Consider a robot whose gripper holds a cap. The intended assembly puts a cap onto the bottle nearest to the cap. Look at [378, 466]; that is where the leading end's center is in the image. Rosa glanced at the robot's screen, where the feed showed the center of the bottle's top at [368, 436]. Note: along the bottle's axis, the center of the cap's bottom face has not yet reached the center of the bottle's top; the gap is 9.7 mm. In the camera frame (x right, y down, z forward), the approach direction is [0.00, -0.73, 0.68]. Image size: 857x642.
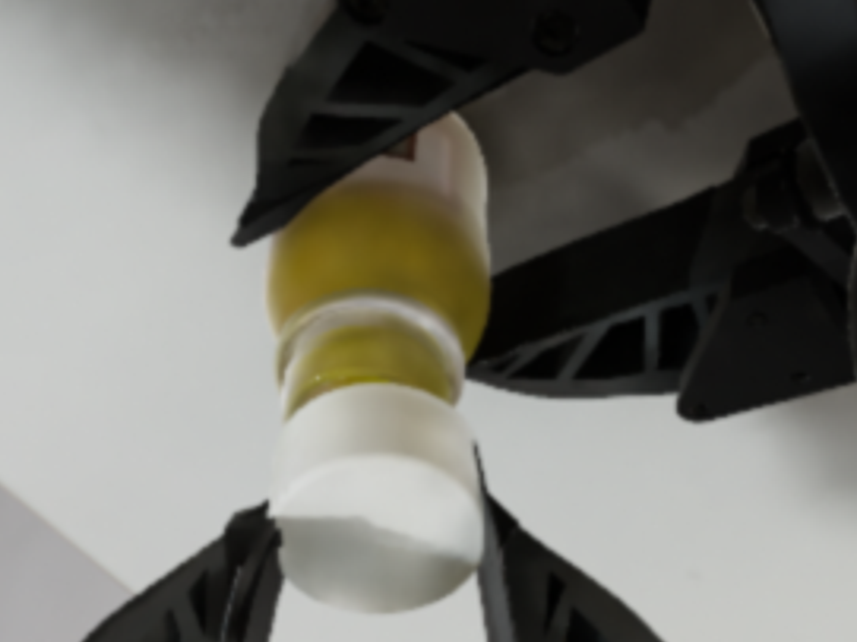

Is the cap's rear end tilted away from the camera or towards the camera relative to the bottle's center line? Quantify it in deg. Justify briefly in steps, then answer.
If it were straight, the cap would be seen about 45° from end-on
It's seen about 40° from end-on
Its rear end leans 45 - 40 = 5° towards the camera, so its leading end points away from the camera
Answer: towards, 5°
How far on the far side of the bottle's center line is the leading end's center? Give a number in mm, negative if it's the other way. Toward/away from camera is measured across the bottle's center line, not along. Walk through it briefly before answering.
Leading end at [378, 466], bottle at [368, 436]
Gap along the axis ≈ 9.7 mm
Pushed straight on, it lands at [382, 423]
Its miss has a component of 14.1 px towards the camera
Scale that way ≈ 4.66 px/mm
Offset = 14.1 / 4.66 = 3.0 mm
Answer: -3.0
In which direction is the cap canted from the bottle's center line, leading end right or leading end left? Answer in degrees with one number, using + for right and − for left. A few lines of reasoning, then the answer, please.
Leading end at [378, 466]
10 mm back along its center line: [378, 511]
If it were straight, that would be at [374, 515]
The difference has a component of 3.7 px right
At about 6.98 px/mm, that's 3.7 / 6.98 = 0.5 mm
Its rear end leans asin(0.5 / 10) = 3° that way, so its leading end points left
Answer: -3
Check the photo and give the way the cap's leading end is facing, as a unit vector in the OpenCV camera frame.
[-0.06, -0.68, 0.73]
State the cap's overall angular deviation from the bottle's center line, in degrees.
5°
